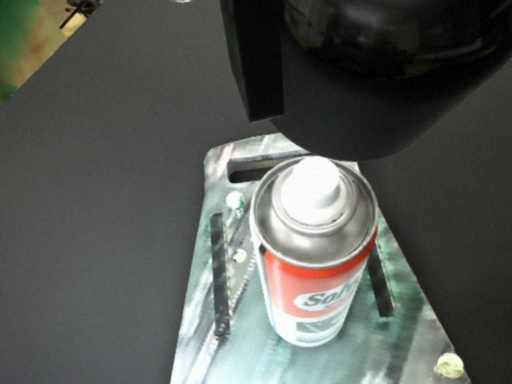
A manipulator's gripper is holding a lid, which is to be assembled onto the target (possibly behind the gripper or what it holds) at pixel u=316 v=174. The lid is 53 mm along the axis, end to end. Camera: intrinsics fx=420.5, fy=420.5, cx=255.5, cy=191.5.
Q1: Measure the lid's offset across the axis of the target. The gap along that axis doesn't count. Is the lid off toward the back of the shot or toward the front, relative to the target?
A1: Toward the back
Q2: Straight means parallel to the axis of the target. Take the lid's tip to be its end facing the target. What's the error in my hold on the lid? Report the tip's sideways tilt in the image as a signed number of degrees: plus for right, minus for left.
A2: -8°
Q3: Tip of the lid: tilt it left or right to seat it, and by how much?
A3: Right by 8°
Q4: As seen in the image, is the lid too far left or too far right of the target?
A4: Too far right
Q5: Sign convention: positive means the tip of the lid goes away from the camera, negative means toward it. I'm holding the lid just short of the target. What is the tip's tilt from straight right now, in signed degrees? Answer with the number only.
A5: 18
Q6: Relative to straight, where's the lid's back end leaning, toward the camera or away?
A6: It's leaning toward the camera.
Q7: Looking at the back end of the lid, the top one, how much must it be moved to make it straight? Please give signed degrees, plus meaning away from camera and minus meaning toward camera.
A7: +18°
